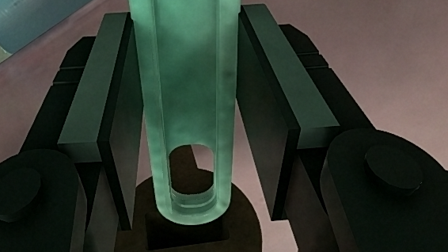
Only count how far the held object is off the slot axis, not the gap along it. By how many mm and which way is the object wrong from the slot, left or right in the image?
2.7 mm right
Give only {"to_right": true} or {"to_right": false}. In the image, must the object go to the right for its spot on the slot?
{"to_right": false}
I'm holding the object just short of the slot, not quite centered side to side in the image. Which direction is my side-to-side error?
Rightward.
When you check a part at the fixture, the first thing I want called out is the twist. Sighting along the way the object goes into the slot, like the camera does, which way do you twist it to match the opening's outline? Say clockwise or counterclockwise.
counterclockwise
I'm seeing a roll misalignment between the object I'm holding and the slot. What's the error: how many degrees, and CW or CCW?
4° CW
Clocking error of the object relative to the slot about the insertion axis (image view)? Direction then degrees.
CW 4 deg
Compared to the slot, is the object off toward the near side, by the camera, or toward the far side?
Toward the near side, 2.2 mm.
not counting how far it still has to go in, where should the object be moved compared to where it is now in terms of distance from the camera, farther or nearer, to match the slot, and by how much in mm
farther, 2.2 mm
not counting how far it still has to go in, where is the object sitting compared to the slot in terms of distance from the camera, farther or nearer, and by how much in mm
nearer, 2.2 mm
